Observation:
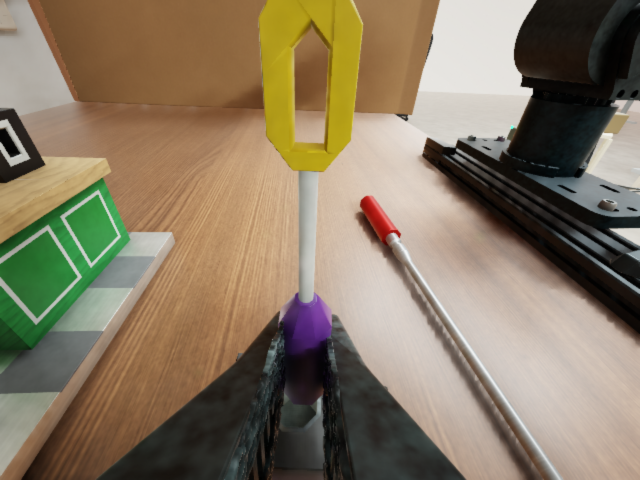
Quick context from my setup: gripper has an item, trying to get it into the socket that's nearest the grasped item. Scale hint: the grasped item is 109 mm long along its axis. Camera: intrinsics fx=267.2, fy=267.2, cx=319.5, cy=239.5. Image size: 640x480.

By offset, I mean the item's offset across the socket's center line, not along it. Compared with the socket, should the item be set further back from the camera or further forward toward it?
Further forward

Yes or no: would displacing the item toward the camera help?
Yes

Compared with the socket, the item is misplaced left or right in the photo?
Right

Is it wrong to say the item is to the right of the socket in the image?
No
